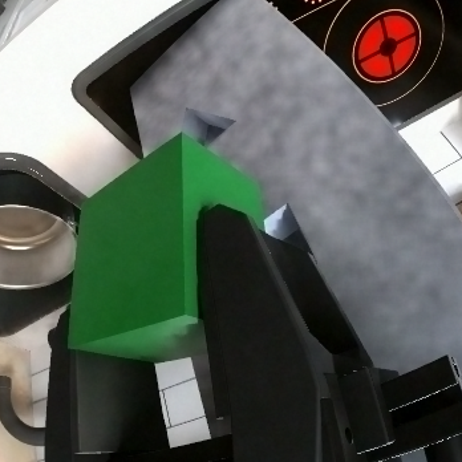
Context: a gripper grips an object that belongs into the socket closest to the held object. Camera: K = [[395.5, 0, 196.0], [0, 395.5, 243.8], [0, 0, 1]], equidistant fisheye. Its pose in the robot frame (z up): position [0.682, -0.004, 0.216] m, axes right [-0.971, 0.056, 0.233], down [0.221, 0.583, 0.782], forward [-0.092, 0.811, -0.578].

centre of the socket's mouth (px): (257,296)
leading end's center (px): (206,278)
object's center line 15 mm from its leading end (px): (161,261)
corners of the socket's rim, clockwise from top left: (191,272), (287,202), (346,326), (223,389)
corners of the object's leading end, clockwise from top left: (157,236), (259,185), (277,338), (157,363)
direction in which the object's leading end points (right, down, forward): [0.68, 0.31, 0.66]
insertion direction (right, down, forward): [0.67, 0.30, 0.68]
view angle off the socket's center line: 36°
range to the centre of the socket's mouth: 11.9 cm
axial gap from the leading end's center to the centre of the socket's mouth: 25.6 mm
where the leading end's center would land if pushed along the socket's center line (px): (262,299)
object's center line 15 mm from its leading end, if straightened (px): (162,261)
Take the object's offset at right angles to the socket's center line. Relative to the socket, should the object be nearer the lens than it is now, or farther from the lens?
Farther
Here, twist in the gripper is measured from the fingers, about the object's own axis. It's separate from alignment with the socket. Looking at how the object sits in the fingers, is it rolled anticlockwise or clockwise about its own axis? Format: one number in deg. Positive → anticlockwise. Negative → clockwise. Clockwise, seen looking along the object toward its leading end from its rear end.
-10
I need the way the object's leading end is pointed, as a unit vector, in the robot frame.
[-0.66, 0.75, 0.02]
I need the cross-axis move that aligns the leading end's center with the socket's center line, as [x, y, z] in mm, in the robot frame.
[1.1, 0.9, -1.8]
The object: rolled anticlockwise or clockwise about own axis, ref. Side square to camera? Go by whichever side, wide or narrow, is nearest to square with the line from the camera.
anticlockwise
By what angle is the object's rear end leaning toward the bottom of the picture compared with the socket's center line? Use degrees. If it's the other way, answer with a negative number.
0
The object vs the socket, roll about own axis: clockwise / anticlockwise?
clockwise
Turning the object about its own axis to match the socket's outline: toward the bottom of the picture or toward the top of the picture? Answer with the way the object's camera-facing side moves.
up
